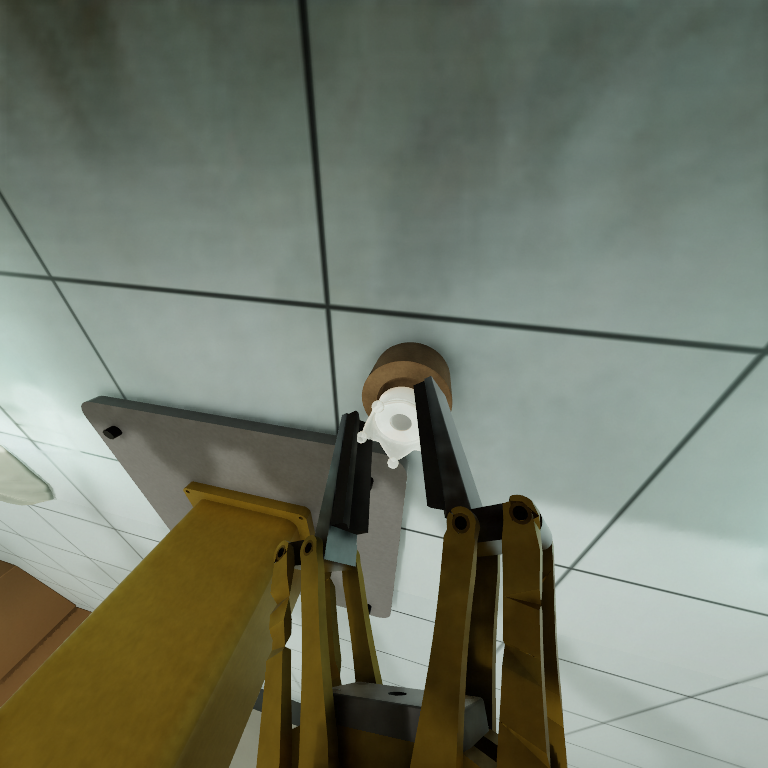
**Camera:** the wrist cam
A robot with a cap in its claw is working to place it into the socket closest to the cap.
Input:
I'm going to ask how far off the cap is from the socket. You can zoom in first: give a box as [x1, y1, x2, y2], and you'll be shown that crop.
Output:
[340, 350, 450, 460]
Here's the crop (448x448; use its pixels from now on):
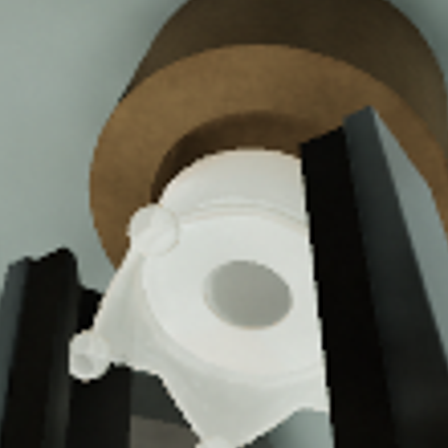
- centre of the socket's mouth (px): (266, 216)
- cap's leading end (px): (259, 243)
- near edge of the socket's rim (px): (288, 114)
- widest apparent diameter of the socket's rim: 238 px
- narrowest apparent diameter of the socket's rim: 196 px
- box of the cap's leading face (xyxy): [154, 148, 370, 328]
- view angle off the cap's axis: 36.2 deg
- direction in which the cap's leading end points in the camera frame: [0.21, -0.48, 0.85]
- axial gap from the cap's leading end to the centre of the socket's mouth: 1.4 cm
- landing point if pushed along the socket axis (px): (269, 201)
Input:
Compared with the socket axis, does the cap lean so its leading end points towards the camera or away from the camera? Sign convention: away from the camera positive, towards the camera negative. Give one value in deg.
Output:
-0.2
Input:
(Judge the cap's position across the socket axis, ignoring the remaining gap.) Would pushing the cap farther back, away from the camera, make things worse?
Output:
No
